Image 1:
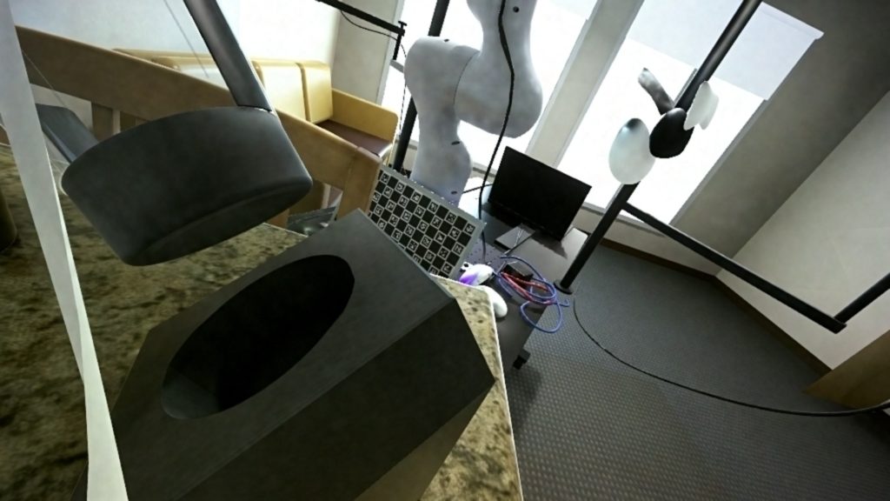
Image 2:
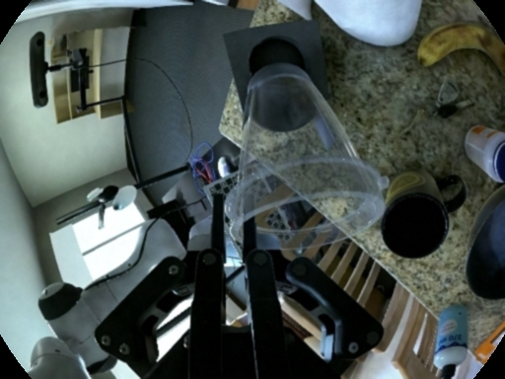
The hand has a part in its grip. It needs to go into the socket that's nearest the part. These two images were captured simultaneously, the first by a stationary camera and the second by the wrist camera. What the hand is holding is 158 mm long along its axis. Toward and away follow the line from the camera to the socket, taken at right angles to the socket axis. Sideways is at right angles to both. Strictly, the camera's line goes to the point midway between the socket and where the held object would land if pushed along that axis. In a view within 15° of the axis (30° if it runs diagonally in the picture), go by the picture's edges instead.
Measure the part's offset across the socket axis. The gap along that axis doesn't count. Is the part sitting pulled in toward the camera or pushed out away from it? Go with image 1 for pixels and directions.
Pushed out away from the camera, 25 mm.

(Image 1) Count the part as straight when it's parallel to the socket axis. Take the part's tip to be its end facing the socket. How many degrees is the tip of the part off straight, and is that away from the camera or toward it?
22°, toward the camera

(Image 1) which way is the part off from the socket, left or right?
right

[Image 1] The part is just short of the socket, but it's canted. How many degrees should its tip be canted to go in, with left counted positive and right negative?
-8°

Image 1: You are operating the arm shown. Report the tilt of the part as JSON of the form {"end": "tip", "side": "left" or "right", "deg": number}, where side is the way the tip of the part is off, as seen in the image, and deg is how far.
{"end": "tip", "side": "left", "deg": 8}
